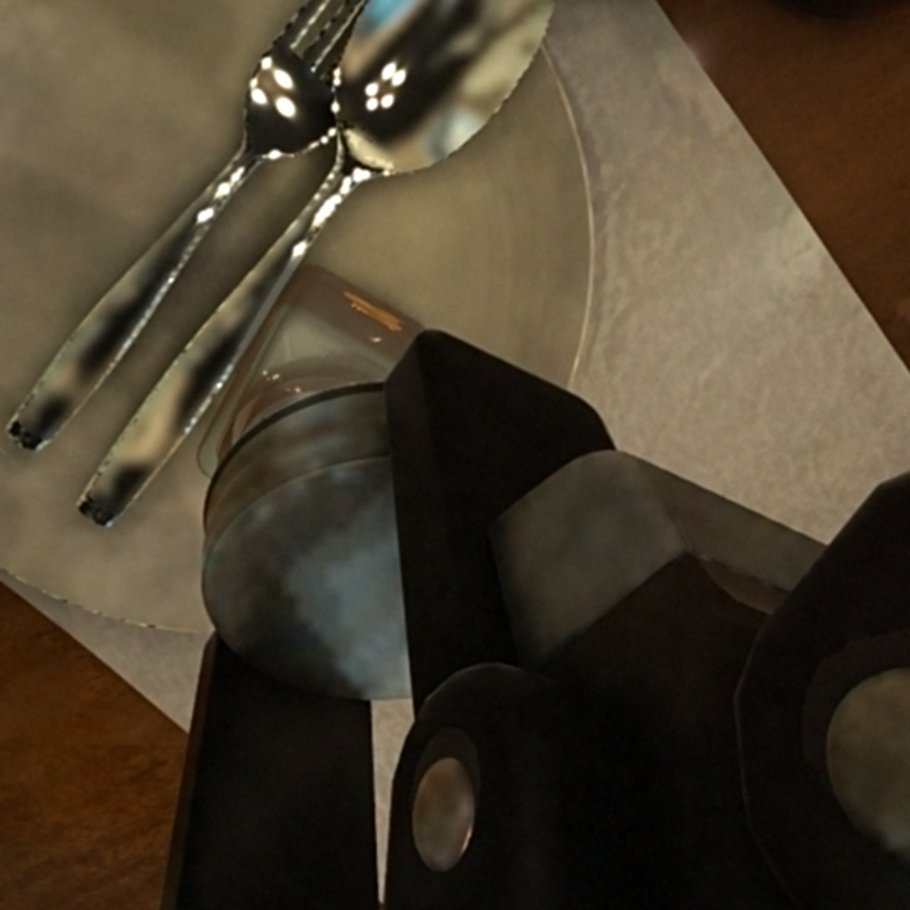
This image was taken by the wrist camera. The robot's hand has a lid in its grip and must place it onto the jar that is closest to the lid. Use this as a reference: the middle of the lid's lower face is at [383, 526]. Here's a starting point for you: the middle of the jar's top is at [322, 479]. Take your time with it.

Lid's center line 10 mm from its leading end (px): [389, 589]
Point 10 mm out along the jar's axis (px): [318, 503]
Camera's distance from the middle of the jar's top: 12.4 cm
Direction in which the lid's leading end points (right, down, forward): [-0.03, -0.63, 0.78]
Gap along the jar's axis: 35.9 mm
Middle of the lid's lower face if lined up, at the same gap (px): [306, 587]
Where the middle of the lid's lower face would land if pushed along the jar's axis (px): [378, 432]

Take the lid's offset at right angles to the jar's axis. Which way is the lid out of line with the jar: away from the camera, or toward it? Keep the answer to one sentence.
It is out of line toward the camera.

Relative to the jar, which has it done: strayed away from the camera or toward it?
toward

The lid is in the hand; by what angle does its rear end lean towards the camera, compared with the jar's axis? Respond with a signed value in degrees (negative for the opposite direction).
-19

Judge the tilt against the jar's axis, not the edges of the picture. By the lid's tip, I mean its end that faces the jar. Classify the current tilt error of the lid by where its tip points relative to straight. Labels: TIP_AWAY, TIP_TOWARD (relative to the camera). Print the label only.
TIP_TOWARD

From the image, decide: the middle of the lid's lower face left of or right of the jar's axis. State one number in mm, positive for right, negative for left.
9.3

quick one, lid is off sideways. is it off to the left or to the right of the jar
to the right
